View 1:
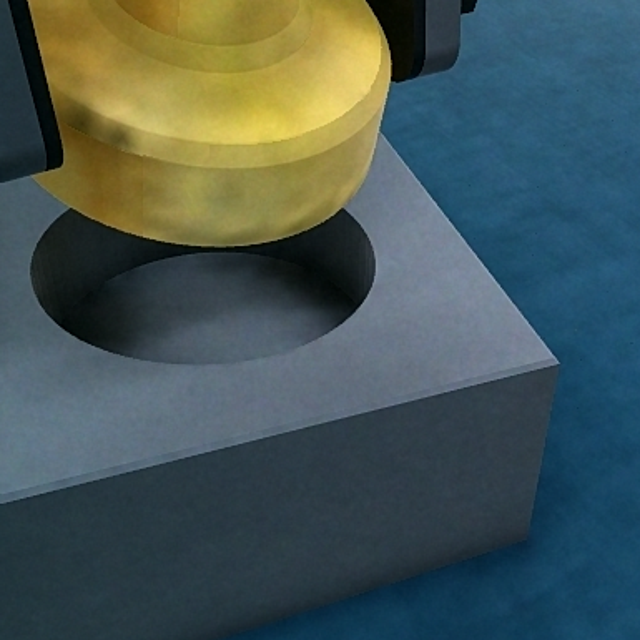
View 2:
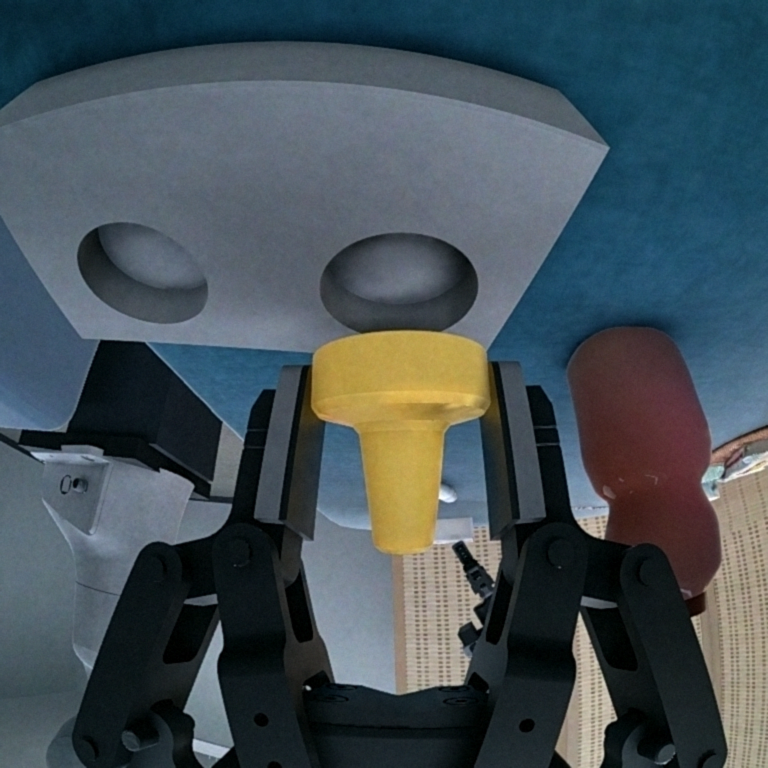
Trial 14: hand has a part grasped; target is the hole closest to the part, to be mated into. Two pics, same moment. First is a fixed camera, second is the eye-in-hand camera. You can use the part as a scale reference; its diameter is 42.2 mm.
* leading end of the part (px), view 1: (196, 115)
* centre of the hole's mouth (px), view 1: (209, 256)
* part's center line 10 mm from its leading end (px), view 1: (201, 48)
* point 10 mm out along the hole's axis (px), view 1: (203, 190)
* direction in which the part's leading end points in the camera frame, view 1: [-0.30, 0.53, 0.79]
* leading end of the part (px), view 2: (400, 357)
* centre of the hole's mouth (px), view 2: (399, 293)
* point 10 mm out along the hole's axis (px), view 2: (400, 323)
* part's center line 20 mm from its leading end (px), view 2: (401, 441)
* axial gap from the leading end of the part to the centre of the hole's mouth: 20 mm
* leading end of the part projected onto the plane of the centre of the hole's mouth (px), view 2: (399, 294)
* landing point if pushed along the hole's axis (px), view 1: (209, 257)

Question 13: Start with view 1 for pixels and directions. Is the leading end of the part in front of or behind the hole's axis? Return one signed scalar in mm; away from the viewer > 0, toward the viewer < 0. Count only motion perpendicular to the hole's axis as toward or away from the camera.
0

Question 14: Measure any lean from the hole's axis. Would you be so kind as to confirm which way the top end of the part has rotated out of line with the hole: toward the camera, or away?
Toward

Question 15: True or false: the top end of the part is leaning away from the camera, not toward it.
False

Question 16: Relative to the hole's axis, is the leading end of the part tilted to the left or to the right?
left

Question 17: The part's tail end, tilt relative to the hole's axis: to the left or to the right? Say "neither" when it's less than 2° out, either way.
right
